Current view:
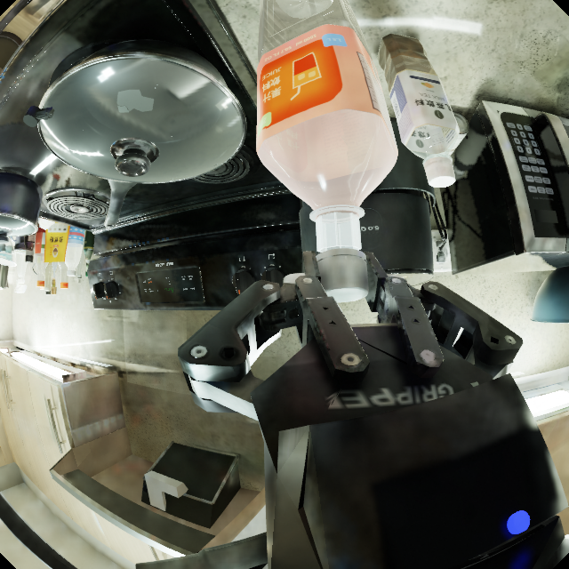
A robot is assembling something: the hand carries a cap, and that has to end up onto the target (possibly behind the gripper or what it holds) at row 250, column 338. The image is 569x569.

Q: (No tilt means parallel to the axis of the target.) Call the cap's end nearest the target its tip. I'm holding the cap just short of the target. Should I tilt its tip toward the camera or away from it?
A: Toward the camera.
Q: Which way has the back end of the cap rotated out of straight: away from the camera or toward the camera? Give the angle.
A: Toward the camera, 16°
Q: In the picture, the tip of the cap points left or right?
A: left
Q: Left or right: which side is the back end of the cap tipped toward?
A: Right
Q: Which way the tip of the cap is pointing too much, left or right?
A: It points too much to the left.
